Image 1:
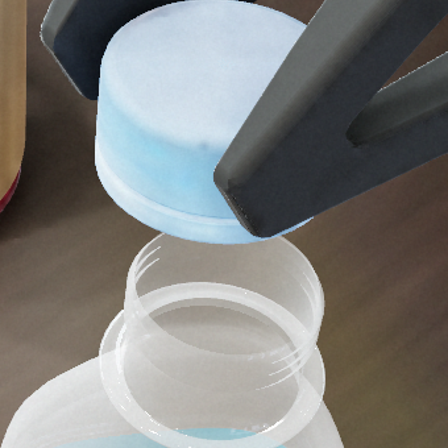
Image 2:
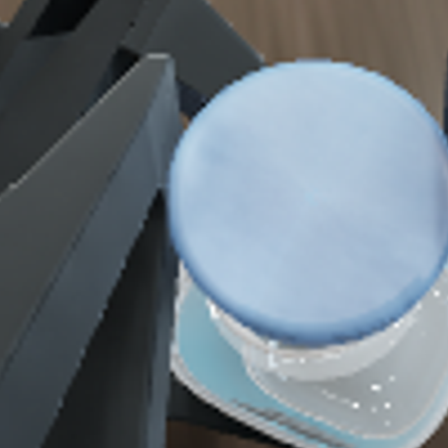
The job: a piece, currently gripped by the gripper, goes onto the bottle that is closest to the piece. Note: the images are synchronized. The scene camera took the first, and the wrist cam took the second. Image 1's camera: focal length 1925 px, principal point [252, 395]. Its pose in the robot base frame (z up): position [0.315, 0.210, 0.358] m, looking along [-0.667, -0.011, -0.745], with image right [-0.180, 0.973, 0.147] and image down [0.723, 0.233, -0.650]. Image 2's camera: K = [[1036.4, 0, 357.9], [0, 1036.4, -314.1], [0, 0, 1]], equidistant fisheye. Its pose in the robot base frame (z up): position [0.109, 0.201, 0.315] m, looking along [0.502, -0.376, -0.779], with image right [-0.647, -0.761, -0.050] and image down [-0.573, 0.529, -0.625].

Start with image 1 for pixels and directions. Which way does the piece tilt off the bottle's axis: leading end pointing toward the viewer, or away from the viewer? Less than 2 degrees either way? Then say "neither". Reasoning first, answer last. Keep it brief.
If it were straight, the piece would be seen about 48° from end-on
It's seen about 51° from end-on
Its top leans 51 - 48 = 3° away from the viewer, so its leading end points toward the viewer
So: toward

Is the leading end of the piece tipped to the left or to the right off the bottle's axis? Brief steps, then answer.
Leading end at [215, 166]
10 mm back along its center line: [222, 103]
If it were straight, that would be at [226, 106]
The difference has a component of 4.1 px to the left
At about 8.1 px/mm, that's 4.1 / 8.1 = 0.5 mm
Its top leans asin(0.5 / 10) = 3° that way, so its leading end points to the right
So: right

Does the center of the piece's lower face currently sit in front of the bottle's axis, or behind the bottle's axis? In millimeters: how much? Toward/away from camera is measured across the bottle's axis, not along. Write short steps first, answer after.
Leading end at [215, 166], bottle at [228, 286]
Gap along the axis ≈ 20.2 mm
Pushed straight on, it lands at [195, 276]
Its miss has a component of 4.0 px away from the viewer
Scale that way ≈ 5.25 px/mm
Offset = 4.0 / 5.25 = 0.8 mm
So: 0.8 mm behind
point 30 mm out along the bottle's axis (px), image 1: [261, 118]
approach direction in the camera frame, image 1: [-0.15, 0.65, 0.75]
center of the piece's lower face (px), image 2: [316, 219]
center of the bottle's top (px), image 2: [300, 261]
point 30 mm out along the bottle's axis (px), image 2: [271, 227]
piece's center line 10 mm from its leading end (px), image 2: [314, 204]
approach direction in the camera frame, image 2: [0.05, 0.63, 0.78]
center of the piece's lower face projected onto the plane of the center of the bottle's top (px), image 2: [329, 242]
